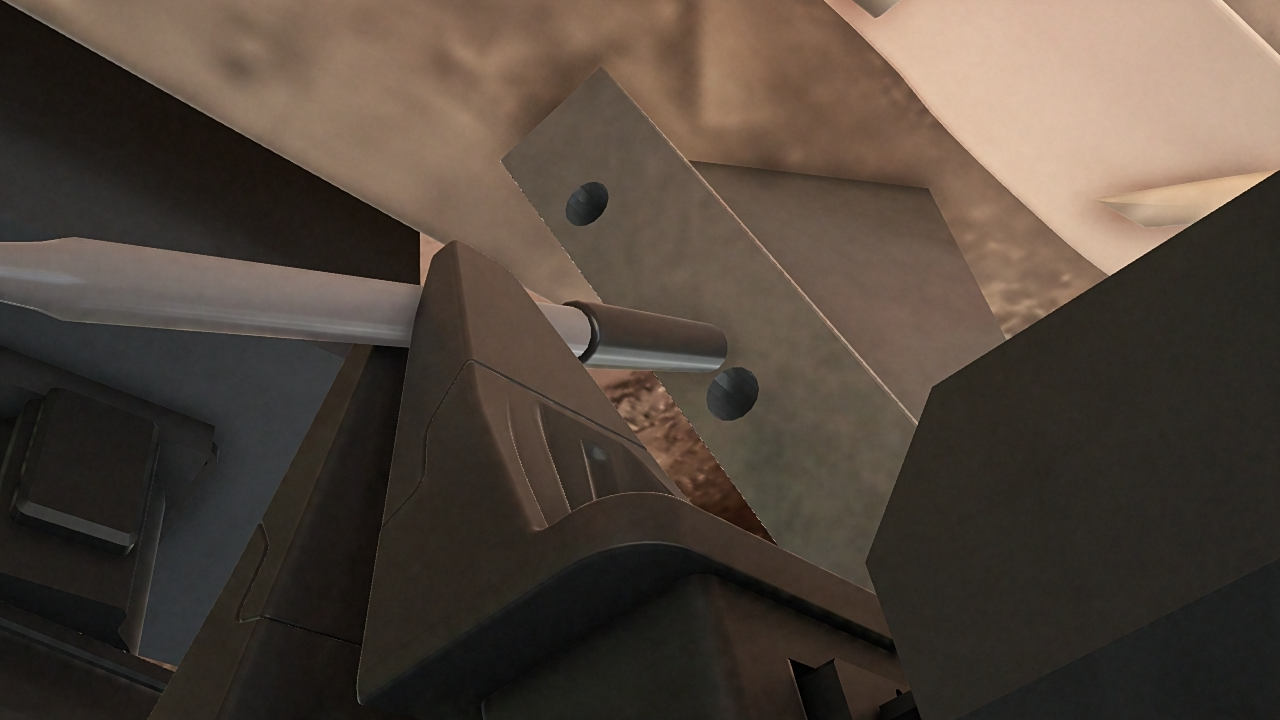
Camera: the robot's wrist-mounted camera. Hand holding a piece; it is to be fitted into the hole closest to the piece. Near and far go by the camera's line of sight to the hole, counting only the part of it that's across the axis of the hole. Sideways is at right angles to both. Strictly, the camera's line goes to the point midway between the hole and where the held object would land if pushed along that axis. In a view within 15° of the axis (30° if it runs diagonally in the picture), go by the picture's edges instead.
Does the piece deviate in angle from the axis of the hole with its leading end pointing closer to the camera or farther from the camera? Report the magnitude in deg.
farther, 13 degrees
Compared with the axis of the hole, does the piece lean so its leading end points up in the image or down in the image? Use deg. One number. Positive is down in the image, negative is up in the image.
-16
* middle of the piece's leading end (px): [709, 348]
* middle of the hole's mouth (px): [732, 393]
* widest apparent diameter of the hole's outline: 57 px
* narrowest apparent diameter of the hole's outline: 47 px
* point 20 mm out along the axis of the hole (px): [680, 349]
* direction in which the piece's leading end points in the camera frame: [0.51, 0.04, 0.86]
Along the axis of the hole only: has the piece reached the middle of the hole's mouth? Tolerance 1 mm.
no
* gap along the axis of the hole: 13.1 mm
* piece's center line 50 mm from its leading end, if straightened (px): [551, 207]
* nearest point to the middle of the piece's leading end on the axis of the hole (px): [699, 365]
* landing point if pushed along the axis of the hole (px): [742, 377]
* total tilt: 21 degrees
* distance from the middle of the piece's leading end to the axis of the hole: 3.4 mm
